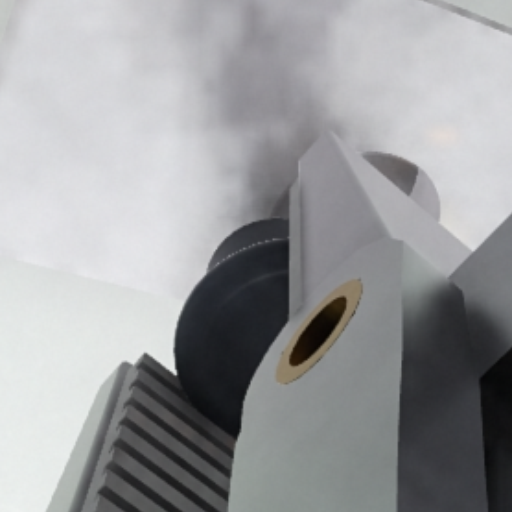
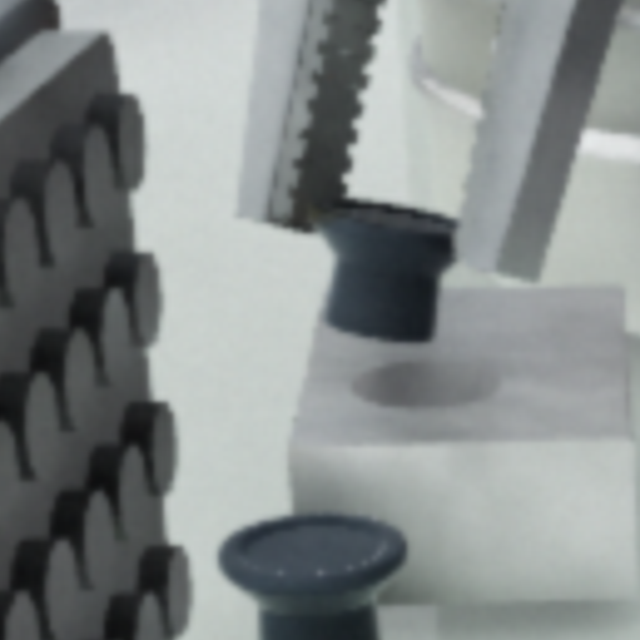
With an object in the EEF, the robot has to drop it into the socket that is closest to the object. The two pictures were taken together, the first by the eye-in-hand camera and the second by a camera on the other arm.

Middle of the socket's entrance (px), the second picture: [426, 383]
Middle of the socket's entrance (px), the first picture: [354, 226]
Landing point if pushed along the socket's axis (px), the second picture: [380, 365]
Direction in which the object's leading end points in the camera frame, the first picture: [-0.08, -0.46, 0.88]
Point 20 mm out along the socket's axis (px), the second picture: [418, 250]
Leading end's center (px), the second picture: [378, 330]
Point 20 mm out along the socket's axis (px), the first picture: [394, 339]

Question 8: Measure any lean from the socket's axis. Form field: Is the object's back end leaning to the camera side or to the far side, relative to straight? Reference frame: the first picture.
The back end leans 14° to the camera side.

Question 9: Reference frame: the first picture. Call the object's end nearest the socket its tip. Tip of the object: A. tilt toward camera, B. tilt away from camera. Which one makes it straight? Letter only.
A
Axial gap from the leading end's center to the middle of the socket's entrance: 5.4 mm
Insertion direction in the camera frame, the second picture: [-0.03, 0.91, 0.41]
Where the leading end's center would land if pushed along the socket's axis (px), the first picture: [266, 251]
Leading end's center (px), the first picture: [273, 279]
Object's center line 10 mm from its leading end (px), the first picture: [283, 320]

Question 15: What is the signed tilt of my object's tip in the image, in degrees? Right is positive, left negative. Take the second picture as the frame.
-12°
